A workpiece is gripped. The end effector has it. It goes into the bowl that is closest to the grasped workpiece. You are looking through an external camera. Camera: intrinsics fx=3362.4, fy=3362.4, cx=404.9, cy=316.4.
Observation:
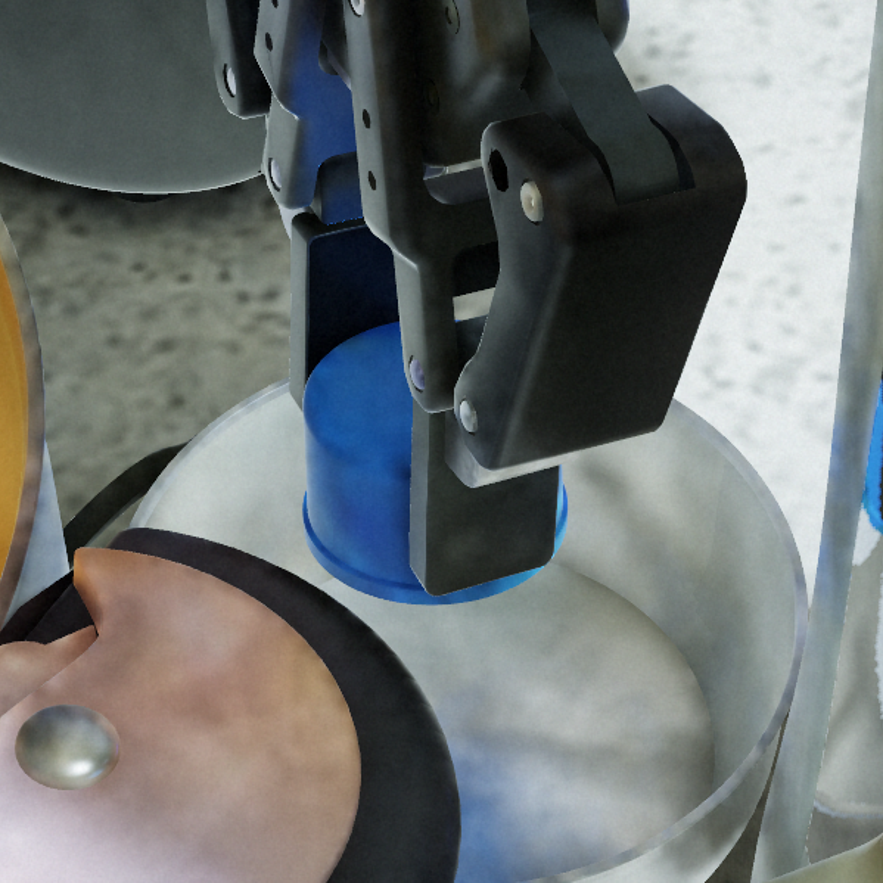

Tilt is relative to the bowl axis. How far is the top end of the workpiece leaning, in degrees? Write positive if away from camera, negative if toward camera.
+10°
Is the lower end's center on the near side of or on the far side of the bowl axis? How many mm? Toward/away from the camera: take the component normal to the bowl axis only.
Far side, 10.1 mm
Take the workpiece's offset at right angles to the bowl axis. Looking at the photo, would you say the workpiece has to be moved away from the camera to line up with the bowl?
No
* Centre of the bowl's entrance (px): (457, 598)
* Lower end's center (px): (435, 518)
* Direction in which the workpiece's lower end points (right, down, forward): [0.04, 0.80, 0.60]
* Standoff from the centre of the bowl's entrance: 7.8 mm
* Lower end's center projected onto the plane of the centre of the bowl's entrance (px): (436, 548)
